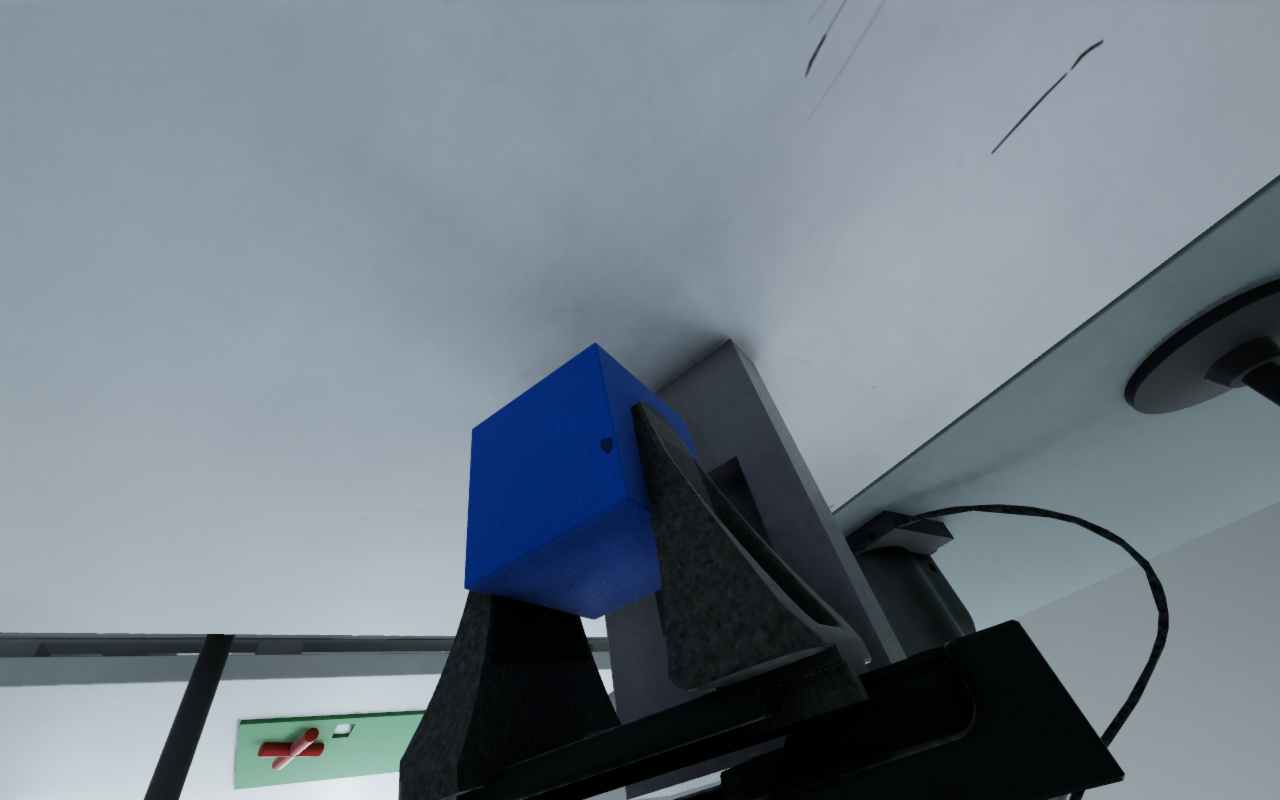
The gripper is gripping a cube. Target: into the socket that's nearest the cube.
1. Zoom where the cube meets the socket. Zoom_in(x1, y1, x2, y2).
zoom_in(470, 310, 930, 770)
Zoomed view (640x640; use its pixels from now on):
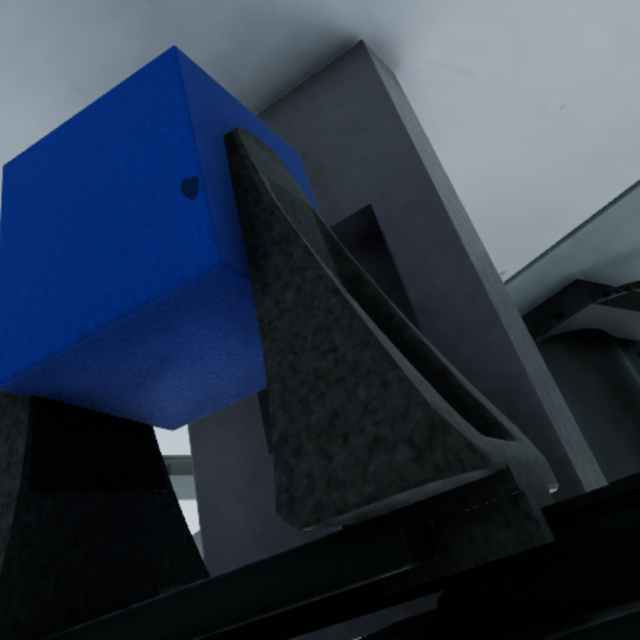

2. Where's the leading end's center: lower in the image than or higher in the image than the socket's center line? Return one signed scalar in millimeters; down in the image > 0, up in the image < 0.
0.6

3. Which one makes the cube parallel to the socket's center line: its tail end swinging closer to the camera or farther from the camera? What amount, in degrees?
4.6 degrees farther

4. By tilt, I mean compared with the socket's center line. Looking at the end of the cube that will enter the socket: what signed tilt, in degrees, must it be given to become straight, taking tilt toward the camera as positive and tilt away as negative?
4.6°
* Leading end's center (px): [240, 285]
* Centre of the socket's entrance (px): [322, 323]
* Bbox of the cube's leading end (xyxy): [149, 154, 366, 432]
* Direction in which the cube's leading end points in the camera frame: [0.56, 0.47, 0.68]
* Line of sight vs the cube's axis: 39.1 degrees
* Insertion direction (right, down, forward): [0.63, 0.46, 0.63]
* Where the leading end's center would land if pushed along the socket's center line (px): [321, 325]
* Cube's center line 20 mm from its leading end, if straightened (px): [182, 256]
